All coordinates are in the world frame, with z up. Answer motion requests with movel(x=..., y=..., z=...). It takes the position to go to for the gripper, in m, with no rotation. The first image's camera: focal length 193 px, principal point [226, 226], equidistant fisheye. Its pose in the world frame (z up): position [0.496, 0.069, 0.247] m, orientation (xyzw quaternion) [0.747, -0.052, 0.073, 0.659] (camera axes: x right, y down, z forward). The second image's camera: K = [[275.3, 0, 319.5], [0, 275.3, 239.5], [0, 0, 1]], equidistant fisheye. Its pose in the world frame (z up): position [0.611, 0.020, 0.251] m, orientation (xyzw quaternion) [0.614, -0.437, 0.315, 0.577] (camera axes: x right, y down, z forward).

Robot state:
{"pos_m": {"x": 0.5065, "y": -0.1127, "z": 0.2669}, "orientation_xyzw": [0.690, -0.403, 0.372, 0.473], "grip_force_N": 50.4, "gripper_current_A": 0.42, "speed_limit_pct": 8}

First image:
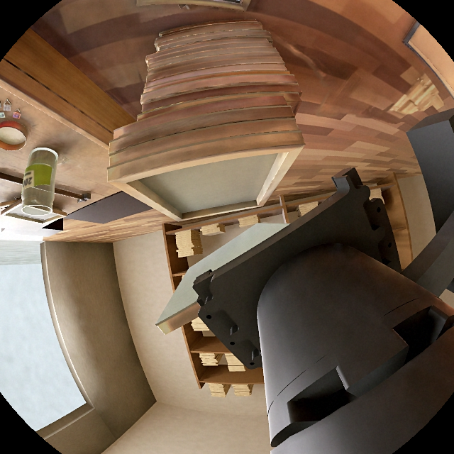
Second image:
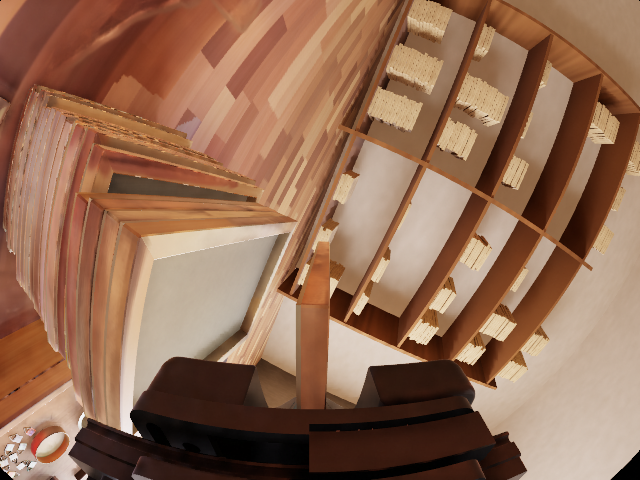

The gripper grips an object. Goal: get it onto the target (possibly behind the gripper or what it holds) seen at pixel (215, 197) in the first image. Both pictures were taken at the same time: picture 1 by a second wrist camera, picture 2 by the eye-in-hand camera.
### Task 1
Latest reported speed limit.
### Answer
8%
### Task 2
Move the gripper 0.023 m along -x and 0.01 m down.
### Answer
movel(x=0.4835, y=-0.1127, z=0.2569)
